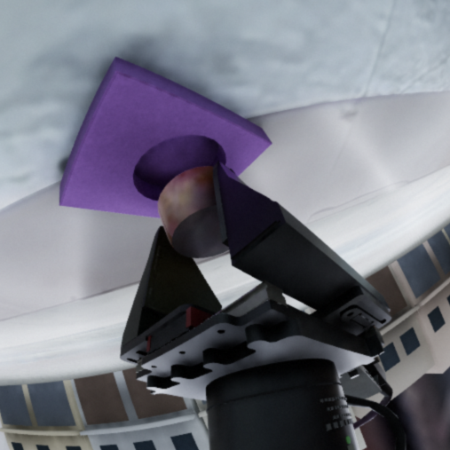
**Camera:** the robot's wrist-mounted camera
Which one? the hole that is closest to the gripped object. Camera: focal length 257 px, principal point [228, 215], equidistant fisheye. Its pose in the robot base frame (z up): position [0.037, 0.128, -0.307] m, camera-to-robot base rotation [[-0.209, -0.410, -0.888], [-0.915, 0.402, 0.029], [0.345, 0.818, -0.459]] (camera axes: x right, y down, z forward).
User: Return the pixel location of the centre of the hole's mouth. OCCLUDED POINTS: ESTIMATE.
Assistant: [180, 172]
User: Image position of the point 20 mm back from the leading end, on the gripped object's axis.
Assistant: [208, 221]
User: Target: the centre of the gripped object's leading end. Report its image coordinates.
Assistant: [199, 198]
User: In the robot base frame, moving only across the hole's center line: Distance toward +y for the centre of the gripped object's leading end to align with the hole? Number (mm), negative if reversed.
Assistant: 2.8
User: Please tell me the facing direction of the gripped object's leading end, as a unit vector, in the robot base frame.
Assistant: [-0.18, 0.02, -0.98]
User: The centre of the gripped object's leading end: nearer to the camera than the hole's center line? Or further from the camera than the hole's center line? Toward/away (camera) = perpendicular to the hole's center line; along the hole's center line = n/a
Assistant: Further
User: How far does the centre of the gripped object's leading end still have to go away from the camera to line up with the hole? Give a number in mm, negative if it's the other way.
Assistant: -19.7
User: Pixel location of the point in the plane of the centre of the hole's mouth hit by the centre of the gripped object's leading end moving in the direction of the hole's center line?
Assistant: [195, 187]
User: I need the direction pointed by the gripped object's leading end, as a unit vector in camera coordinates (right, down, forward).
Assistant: [-0.32, -0.72, 0.61]
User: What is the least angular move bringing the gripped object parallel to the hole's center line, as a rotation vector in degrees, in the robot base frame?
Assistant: [-1, -10, 0]
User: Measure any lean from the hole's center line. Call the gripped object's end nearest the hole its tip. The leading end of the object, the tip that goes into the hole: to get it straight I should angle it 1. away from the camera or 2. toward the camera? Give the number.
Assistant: 2
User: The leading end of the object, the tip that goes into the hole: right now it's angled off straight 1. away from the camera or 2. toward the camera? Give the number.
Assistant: 1
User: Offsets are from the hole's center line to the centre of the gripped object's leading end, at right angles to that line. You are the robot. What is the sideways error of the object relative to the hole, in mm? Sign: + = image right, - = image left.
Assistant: +5.7 mm
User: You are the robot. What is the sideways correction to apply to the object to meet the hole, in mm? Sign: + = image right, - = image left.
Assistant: -5.7 mm
